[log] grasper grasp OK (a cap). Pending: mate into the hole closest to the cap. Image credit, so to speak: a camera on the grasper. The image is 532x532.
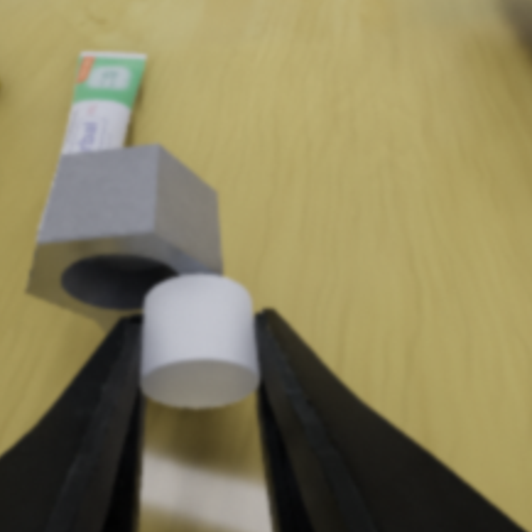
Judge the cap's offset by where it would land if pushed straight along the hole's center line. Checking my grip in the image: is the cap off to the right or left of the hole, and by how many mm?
Right, 17.4 mm
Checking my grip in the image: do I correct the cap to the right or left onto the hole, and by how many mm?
Left, 17.4 mm
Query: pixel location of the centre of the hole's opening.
(122, 285)
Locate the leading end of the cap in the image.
(197, 304)
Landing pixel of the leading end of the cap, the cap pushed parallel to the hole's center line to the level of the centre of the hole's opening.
(197, 298)
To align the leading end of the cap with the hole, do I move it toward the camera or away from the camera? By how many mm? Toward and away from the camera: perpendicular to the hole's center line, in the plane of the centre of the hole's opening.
Toward, 6.7 mm
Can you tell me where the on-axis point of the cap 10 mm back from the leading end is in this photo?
(198, 346)
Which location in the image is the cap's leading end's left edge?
(143, 303)
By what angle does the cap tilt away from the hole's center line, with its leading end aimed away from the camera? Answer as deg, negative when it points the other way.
+7
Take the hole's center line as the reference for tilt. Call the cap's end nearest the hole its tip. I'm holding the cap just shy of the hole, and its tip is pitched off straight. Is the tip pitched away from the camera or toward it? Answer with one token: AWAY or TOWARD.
AWAY
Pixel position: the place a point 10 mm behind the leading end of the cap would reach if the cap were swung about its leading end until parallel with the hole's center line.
(199, 348)
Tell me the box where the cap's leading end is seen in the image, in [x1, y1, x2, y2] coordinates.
[143, 273, 251, 331]
